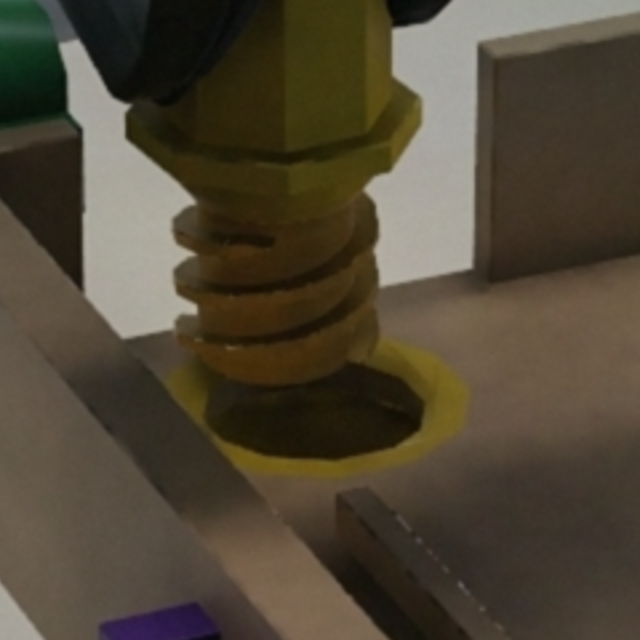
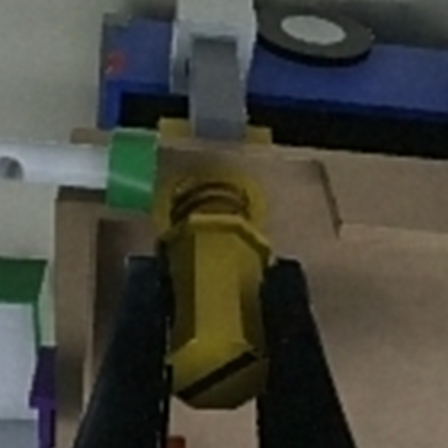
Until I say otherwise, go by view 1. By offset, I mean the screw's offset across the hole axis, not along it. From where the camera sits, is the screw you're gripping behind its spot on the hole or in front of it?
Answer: Behind
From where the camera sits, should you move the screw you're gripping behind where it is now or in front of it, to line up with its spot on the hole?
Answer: In front
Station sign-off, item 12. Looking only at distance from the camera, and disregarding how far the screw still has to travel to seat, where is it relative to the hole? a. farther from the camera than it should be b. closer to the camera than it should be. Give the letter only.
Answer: a
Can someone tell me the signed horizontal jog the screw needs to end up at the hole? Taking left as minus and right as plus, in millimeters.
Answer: +3 mm
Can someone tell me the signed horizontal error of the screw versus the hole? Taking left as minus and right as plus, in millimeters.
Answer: -3 mm
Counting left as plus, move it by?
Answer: -3 mm
